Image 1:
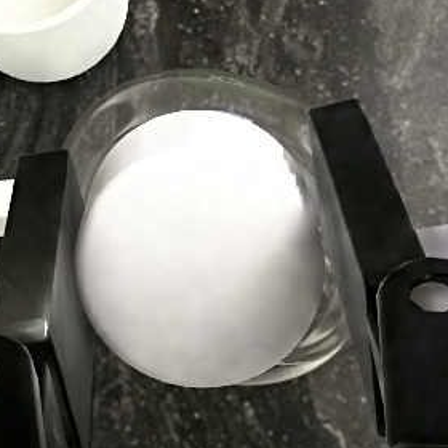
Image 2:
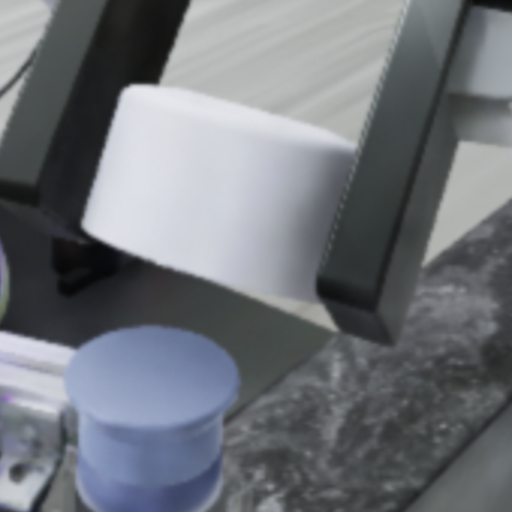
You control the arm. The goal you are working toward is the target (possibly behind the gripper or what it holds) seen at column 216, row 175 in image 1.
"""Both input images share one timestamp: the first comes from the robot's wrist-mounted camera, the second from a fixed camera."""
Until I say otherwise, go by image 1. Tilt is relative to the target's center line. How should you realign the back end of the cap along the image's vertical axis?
Tilt it up
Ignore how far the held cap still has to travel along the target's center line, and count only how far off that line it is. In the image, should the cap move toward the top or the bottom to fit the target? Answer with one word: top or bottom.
top
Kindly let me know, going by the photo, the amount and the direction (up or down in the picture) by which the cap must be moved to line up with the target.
Up, 8 mm
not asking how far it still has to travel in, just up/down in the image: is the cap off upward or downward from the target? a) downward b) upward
a
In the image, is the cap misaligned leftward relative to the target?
Yes
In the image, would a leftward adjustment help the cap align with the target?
No
